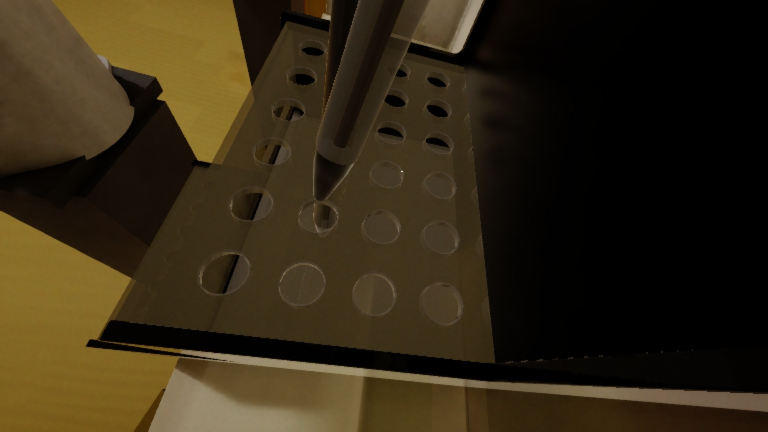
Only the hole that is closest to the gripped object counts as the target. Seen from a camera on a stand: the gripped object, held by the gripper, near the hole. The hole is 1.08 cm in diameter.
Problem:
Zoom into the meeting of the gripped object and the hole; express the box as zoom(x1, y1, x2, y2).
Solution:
zoom(230, 70, 450, 290)
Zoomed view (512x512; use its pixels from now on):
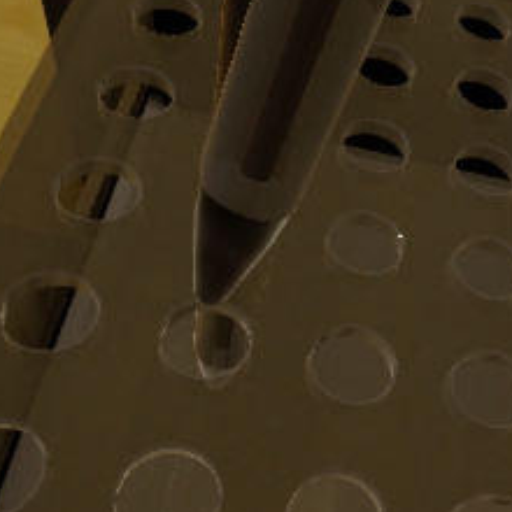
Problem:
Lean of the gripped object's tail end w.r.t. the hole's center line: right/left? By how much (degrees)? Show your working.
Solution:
Bottom at (207, 298)
20 mm back along its center line: (264, 147)
If it were straight, that would be at (210, 176)
The difference has a component of 54.8 px right
At about 11.16 px/mm, that's 54.8 / 11.16 = 4.9 mm
Its tail end leans asin(4.9 / 20) = 14° that way, so its bottom points left
So: Right, 14°
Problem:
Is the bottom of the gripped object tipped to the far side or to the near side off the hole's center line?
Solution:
Near side
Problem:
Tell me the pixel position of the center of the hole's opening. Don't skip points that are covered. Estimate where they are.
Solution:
(206, 337)
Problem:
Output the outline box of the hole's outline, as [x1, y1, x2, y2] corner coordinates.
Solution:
[161, 301, 249, 376]
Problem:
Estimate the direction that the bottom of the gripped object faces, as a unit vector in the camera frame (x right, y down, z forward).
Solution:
[-0.41, 0.68, 0.60]
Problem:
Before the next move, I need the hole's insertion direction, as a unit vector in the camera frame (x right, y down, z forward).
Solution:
[-0.21, 0.48, 0.85]
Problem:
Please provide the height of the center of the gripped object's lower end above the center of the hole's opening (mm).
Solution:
9.9 mm
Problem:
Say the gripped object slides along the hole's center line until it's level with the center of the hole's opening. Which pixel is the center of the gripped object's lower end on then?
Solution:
(206, 340)
